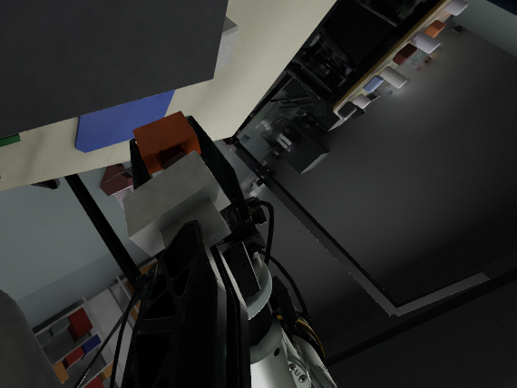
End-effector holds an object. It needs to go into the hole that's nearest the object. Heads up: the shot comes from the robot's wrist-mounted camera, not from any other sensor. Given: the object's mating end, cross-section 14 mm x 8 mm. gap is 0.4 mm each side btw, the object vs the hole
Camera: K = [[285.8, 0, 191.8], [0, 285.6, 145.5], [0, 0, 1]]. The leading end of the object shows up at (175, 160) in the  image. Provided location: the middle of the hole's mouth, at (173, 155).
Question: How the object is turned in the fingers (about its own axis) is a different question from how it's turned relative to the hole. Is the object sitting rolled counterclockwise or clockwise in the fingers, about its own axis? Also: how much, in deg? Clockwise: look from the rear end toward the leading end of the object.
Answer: clockwise, 1 degree

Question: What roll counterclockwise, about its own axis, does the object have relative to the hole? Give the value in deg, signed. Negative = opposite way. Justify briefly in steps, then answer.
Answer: Across its leading end, its midline runs from (165, 166) to (184, 154)
Matched to the hole, that would run from (164, 164) to (185, 156)
So it's rolled about 14° counterclockwise
Final answer: 14

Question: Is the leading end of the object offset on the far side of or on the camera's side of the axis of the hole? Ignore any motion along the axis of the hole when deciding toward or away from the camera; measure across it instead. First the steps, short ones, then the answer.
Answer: Leading end at (175, 160), hole at (173, 155)
Gap along the axis ≈ 2.1 mm
Pushed straight in, it lands at (174, 158)
Its miss has a component of 3.1 px away from the camera
Scale that way ≈ 1.35 px/mm
Offset = 3.1 / 1.35 = 2.3 mm
Final answer: far side

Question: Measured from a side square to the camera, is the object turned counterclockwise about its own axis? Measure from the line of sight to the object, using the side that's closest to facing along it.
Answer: yes

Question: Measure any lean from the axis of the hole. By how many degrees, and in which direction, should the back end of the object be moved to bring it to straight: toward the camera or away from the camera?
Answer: 7°, away from the camera
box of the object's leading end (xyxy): [162, 150, 187, 170]
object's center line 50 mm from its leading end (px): (206, 223)
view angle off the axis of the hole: 41 degrees
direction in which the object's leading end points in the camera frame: [-0.30, -0.47, 0.83]
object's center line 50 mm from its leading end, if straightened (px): (207, 232)
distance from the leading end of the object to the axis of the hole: 2.3 mm
